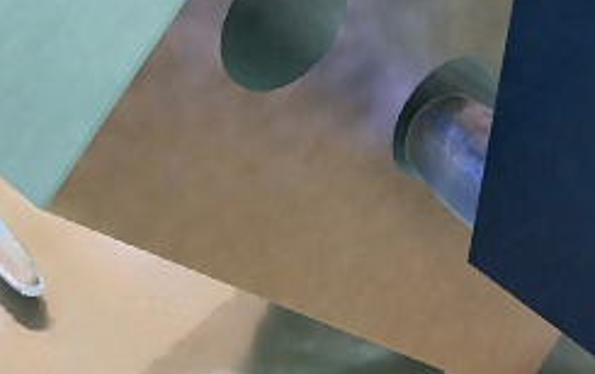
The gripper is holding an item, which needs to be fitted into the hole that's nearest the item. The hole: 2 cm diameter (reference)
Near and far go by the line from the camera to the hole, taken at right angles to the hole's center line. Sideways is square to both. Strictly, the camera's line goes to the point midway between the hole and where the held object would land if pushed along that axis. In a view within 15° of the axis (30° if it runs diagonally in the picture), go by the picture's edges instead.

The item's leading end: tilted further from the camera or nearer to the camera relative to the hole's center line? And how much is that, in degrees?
1 deg further
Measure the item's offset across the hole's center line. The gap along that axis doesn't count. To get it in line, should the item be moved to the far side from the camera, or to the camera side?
To the far side from the camera, 5.5 mm.
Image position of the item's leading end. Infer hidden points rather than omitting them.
[434, 125]
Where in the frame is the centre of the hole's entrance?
[445, 118]
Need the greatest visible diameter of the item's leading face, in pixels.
87
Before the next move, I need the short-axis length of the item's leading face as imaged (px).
52
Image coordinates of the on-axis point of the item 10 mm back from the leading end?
[478, 163]
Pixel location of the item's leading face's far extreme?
[456, 140]
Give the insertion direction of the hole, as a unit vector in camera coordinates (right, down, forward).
[-0.74, -0.45, 0.50]
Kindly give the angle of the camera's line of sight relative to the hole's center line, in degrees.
54
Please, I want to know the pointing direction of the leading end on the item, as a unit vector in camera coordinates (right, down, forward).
[-0.69, -0.51, 0.51]
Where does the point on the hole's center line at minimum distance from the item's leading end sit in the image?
[460, 128]
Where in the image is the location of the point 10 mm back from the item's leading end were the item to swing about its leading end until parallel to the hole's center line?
[482, 158]
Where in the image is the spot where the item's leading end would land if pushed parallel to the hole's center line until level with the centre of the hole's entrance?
[419, 115]
